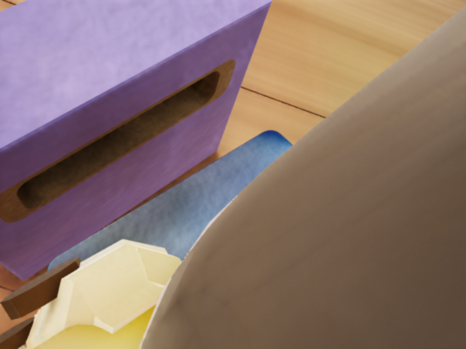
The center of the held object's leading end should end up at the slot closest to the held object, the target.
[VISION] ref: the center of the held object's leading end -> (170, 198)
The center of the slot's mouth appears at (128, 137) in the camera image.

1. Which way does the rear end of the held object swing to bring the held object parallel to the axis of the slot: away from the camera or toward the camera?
away
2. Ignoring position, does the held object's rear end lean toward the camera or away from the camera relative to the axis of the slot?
toward
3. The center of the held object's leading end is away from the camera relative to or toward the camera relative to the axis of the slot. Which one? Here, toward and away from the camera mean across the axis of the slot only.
toward
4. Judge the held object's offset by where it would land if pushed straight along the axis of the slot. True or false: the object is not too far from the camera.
True
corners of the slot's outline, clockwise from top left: (12, 189), (222, 66), (213, 98), (28, 212)
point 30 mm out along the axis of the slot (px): (178, 199)
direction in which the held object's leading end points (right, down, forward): [-0.62, -0.65, 0.43]
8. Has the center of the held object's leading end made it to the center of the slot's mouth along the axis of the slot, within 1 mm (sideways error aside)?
no
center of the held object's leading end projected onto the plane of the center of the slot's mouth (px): (104, 115)
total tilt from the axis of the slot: 15°
